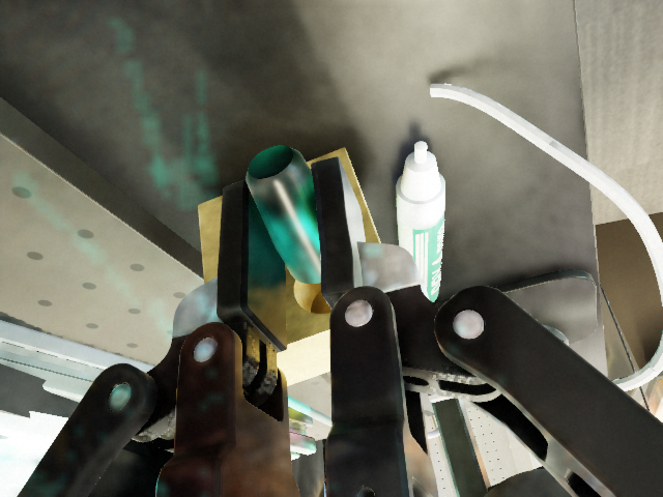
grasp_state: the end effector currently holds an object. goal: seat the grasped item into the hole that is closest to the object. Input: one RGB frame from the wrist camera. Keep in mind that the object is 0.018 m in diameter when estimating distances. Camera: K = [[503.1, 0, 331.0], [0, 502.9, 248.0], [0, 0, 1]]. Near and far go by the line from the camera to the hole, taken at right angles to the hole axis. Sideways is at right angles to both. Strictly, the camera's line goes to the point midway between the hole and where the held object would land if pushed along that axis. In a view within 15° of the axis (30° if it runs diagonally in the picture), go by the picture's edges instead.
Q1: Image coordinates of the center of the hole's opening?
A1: [326, 283]
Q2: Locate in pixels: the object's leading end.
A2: [319, 257]
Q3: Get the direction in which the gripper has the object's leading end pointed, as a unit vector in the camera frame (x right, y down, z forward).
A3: [0.33, 0.63, 0.70]
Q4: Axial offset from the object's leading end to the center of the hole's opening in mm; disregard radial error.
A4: 10.0 mm
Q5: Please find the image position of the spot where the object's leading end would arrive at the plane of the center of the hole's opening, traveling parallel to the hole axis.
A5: [330, 275]
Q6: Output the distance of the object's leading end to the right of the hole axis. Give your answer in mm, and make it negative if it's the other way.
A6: 2.1
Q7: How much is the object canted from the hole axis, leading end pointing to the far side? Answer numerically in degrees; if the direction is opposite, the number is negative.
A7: -7
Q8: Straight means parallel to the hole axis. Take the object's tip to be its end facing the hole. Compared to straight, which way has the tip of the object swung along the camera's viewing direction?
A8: Toward the camera
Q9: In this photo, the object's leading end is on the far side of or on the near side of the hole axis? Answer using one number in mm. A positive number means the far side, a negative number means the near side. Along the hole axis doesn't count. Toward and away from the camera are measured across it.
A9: 1.6
